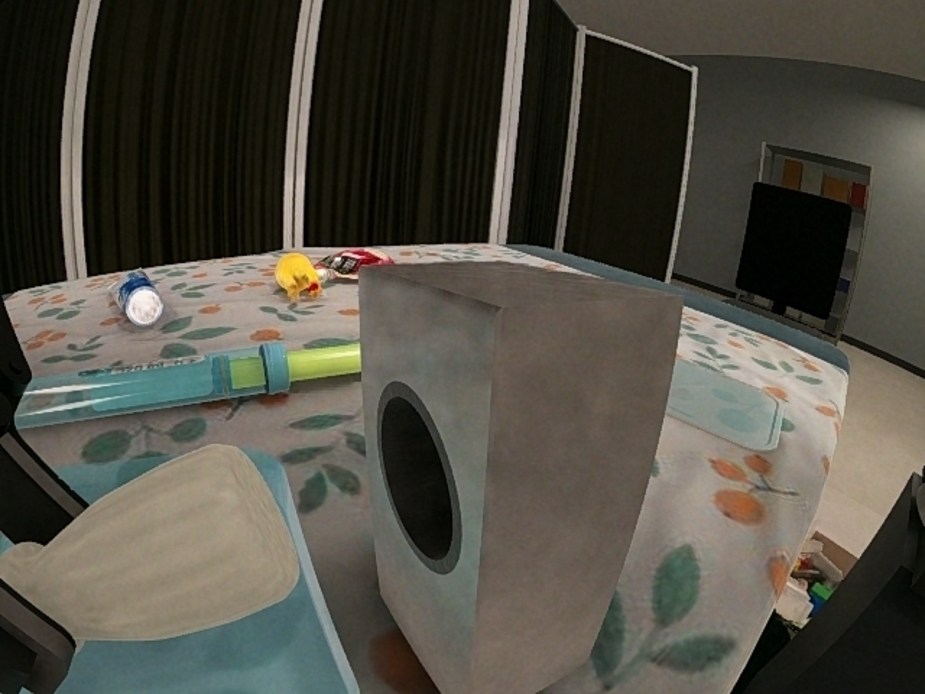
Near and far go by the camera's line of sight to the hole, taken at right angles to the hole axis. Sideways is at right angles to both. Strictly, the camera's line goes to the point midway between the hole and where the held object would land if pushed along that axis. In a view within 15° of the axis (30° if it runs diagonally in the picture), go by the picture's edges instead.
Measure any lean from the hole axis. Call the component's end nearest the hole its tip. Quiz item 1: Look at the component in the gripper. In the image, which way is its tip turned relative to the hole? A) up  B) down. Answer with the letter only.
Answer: A
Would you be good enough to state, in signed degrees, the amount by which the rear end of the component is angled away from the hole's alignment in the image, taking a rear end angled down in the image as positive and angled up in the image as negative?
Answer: +12°
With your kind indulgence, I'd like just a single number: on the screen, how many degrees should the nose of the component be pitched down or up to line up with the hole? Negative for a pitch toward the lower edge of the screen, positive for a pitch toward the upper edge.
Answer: -12°
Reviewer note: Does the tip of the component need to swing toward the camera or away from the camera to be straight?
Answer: The tip needs to swing 14° away from the camera.
